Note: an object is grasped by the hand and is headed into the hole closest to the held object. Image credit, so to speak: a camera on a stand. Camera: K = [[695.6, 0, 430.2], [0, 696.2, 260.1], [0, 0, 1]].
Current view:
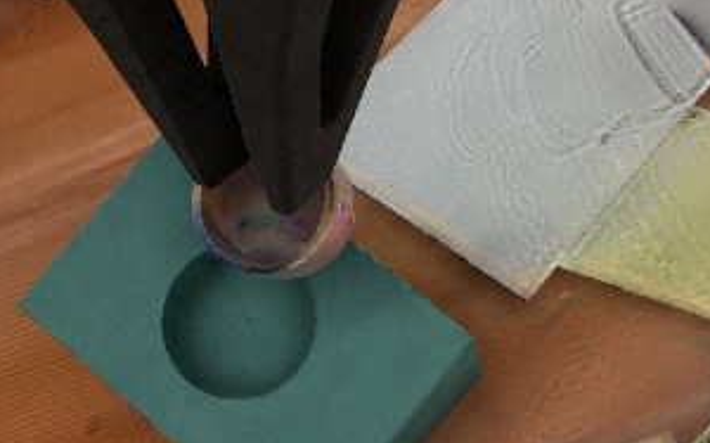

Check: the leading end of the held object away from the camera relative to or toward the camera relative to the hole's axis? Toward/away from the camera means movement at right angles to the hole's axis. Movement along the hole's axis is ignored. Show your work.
Leading end at (289, 209), hole at (238, 320)
Gap along the axis ≈ 9.0 mm
Pushed straight in, it lands at (300, 217)
Its miss has a component of 21.9 px toward the camera
Scale that way ≈ 4.77 px/mm
Offset = 21.9 / 4.77 = 4.6 mm
Final answer: toward

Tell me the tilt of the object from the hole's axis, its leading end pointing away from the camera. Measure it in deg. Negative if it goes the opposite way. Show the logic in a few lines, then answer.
Leading end at (289, 209)
10 mm back along its center line: (267, 201)
If it were straight, that would be at (275, 199)
The difference has a component of 6.7 px away from the camera
At about 5.44 px/mm, that's 6.7 / 5.44 = 1.2 mm
Its back end leans asin(1.2 / 10) = 7° that way, so its leading end points toward the camera
Final answer: -7

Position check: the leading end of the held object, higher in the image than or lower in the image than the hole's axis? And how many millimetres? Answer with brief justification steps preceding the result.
Leading end at (289, 209), hole at (238, 320)
Gap along the axis ≈ 9.0 mm
Pushed straight in, it lands at (300, 217)
Its miss has a component of 117.2 px up in the image
Scale that way ≈ 4.89 px/mm
Offset = 117.2 / 4.89 = 24.0 mm
Final answer: higher, 24.0 mm
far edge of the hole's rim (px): (166, 294)
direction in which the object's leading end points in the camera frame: [0.19, 0.08, 0.98]
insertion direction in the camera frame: [0.05, 0.11, 0.99]
